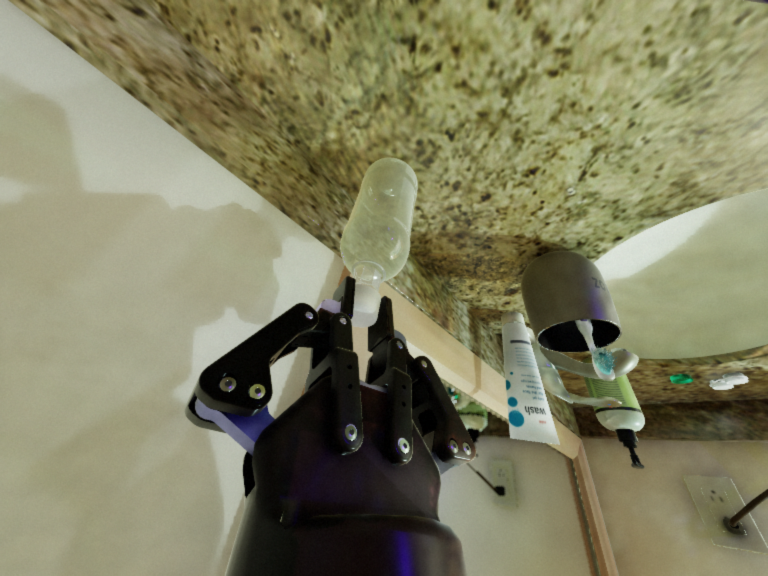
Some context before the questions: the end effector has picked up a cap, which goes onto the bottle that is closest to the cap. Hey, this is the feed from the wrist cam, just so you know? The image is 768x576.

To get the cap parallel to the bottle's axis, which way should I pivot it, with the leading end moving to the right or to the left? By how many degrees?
right, 1°
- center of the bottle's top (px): [364, 290]
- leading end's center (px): [362, 296]
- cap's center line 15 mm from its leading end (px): [358, 313]
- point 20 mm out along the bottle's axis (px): [358, 312]
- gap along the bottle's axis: 7.6 mm
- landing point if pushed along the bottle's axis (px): [364, 288]
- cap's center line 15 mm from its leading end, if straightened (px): [357, 313]
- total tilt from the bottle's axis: 1°
